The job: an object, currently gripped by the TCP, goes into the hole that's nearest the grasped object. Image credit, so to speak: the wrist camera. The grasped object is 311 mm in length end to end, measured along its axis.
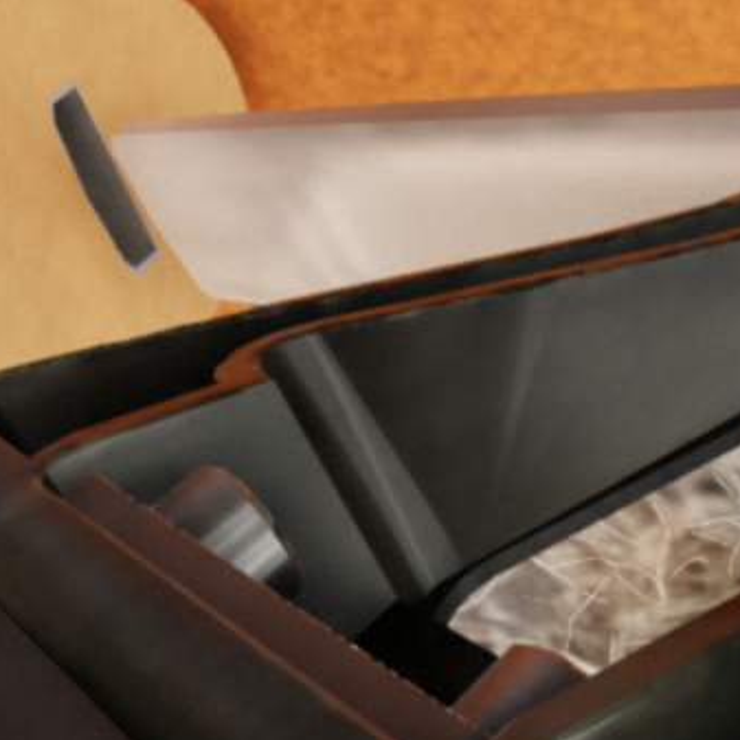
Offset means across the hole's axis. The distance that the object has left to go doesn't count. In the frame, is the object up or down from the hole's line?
It's down from the line in the frame.
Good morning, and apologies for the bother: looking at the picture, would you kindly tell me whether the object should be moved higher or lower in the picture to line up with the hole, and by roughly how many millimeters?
Higher, by 3.7 mm
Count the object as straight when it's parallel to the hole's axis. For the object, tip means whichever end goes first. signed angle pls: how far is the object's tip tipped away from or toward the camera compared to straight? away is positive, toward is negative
+18°
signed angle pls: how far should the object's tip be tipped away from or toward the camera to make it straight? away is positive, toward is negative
-18°
